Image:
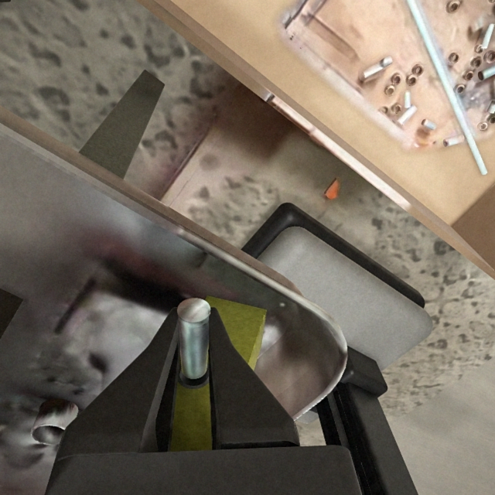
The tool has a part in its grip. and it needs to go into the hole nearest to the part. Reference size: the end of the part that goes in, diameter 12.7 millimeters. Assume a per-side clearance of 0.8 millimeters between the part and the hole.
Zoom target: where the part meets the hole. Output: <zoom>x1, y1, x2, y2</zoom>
<zoom>110, 270, 270, 430</zoom>
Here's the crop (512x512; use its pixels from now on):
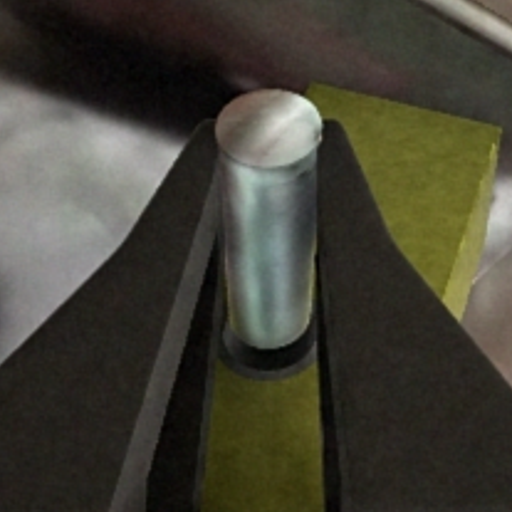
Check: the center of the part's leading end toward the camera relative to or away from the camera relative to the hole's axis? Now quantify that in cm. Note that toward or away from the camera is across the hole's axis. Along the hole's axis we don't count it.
0.33 cm toward
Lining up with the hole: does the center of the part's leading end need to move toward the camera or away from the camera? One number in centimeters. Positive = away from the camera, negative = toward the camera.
+0.33
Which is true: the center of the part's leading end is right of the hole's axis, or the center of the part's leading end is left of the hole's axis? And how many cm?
0.01 cm left
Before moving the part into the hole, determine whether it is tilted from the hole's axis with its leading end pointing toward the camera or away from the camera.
Away
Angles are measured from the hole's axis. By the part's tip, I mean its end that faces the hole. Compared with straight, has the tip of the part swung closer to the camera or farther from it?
farther
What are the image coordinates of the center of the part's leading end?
(270, 315)
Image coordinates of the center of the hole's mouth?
(270, 331)
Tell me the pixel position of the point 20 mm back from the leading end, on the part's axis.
(269, 229)
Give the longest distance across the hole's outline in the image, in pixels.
93
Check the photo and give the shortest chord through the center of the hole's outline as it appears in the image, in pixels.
76
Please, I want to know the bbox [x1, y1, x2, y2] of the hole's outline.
[223, 294, 316, 370]
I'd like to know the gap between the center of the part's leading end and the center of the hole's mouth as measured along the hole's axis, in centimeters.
0.78
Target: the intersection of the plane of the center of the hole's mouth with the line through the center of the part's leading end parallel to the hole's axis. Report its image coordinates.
(269, 349)
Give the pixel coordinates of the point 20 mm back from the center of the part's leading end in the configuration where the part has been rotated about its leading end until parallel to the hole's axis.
(270, 221)
